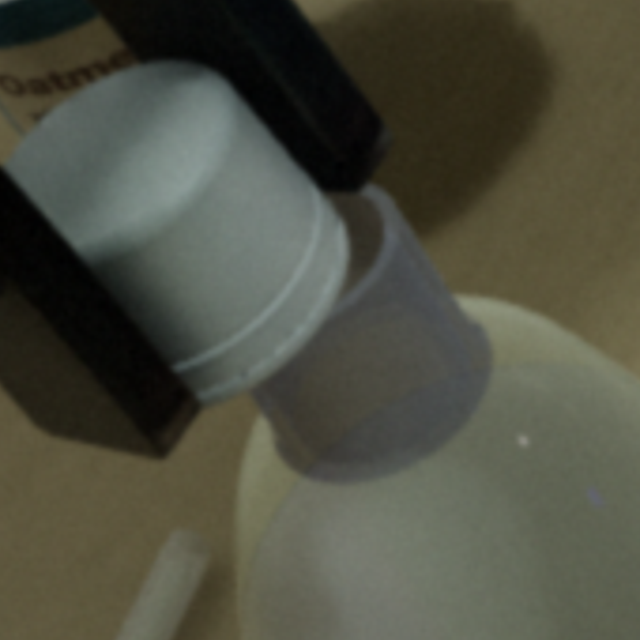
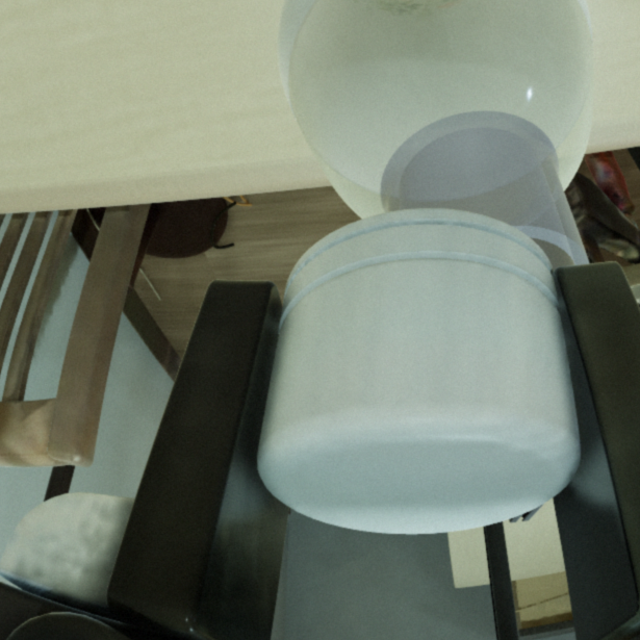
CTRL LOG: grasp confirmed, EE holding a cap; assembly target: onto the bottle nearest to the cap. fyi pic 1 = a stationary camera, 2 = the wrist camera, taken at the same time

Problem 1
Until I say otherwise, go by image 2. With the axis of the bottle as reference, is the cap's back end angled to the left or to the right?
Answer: left
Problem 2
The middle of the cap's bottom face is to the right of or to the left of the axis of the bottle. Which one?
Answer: left
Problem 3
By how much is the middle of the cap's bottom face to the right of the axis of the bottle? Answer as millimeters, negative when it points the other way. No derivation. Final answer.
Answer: -8.6
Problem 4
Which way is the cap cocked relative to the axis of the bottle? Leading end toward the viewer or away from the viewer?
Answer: away
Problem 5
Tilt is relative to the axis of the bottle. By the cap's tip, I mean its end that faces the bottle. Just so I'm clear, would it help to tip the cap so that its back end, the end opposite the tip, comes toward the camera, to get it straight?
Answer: No
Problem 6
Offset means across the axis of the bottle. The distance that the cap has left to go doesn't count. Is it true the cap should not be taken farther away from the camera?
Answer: No
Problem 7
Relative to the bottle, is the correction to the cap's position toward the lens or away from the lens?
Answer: Away from the lens
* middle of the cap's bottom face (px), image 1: (223, 302)
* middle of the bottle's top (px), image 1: (292, 257)
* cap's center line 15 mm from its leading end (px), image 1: (152, 209)
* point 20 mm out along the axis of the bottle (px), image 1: (212, 125)
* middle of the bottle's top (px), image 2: (492, 298)
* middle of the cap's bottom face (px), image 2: (420, 305)
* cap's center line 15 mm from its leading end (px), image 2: (423, 418)
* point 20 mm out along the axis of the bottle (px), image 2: (522, 446)
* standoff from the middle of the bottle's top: 1.8 mm
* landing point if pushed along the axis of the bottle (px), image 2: (419, 293)
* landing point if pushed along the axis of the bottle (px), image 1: (230, 313)
